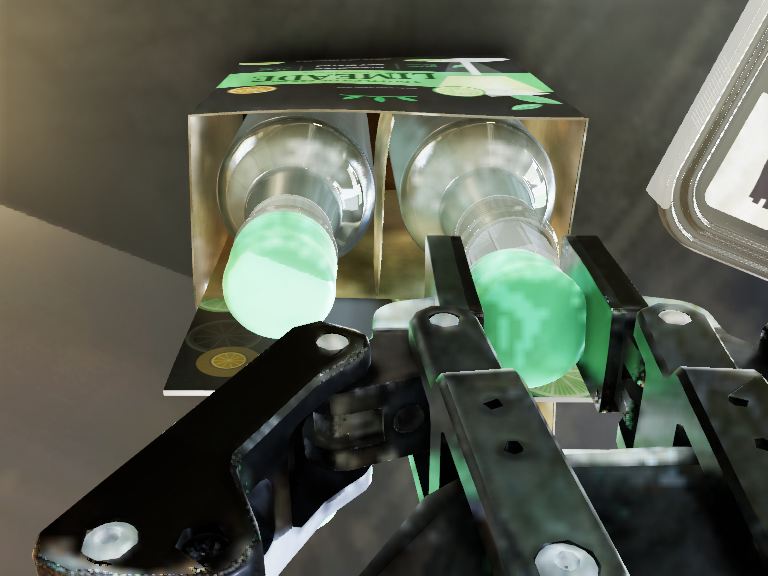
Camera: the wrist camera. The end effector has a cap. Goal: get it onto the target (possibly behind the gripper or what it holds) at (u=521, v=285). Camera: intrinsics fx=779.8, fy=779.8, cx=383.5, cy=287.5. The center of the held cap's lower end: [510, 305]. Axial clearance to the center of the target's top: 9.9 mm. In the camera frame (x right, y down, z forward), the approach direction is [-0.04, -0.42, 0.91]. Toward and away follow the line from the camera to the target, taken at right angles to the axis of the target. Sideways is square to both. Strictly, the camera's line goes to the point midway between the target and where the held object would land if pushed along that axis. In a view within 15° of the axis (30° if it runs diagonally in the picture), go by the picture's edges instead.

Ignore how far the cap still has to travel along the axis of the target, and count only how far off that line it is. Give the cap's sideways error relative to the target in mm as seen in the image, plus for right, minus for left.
-4.1 mm
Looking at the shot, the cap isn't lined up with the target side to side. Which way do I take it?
Right
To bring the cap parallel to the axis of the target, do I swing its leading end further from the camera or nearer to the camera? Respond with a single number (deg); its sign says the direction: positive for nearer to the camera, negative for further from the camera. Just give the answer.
10.2
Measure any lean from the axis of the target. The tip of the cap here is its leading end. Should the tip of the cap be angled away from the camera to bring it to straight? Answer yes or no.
no
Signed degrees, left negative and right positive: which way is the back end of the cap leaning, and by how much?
+4.7°
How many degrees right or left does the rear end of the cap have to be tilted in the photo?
4.7° left.
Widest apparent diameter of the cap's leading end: 117 px
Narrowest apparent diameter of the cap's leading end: 110 px
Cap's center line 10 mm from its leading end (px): [519, 317]
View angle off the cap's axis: 18.5°
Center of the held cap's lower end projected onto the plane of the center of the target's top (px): [502, 286]
